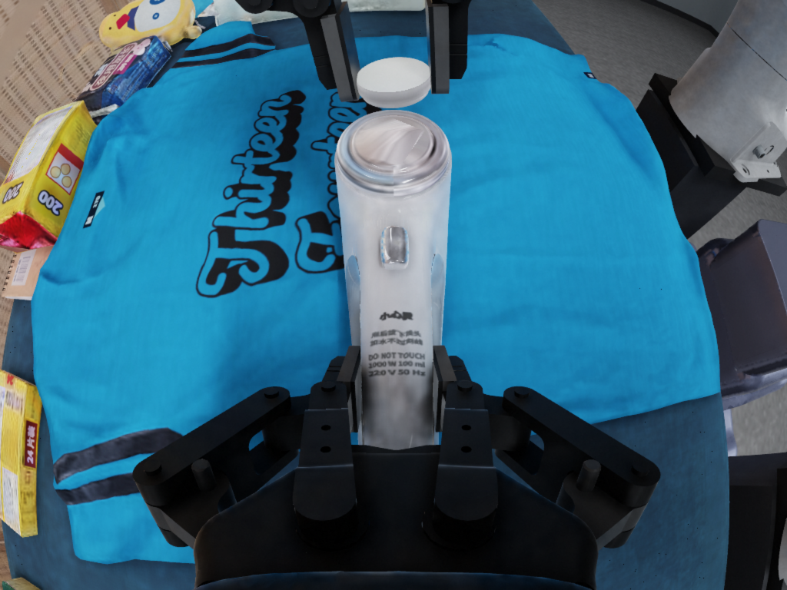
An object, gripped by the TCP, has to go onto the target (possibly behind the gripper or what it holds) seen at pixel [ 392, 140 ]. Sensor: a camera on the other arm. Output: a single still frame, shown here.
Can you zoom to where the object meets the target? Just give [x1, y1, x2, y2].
[330, 50, 500, 220]
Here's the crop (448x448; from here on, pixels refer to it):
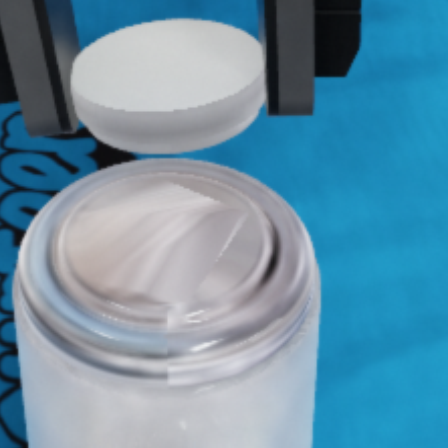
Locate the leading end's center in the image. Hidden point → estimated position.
[172, 105]
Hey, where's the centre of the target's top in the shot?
[165, 237]
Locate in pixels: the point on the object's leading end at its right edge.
[260, 99]
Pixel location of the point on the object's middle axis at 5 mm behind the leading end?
[169, 79]
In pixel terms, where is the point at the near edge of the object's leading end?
[172, 154]
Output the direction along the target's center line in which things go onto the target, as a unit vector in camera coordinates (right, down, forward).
[0.01, 0.36, 0.93]
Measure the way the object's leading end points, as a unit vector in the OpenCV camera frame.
[0.10, 0.43, 0.90]
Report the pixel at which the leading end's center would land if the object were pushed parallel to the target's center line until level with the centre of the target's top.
[173, 248]
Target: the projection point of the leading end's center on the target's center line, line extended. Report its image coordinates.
[163, 96]
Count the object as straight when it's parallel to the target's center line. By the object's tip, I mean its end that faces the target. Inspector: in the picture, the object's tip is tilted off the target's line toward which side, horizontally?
Right
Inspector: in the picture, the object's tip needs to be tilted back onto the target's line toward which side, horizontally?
Left
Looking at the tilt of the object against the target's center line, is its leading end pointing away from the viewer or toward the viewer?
toward
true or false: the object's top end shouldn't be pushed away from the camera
true
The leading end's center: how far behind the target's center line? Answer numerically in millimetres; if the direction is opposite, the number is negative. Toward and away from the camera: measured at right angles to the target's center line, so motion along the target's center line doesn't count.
-3
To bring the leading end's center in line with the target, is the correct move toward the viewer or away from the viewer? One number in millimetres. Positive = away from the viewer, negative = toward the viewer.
3
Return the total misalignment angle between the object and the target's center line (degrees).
7 deg
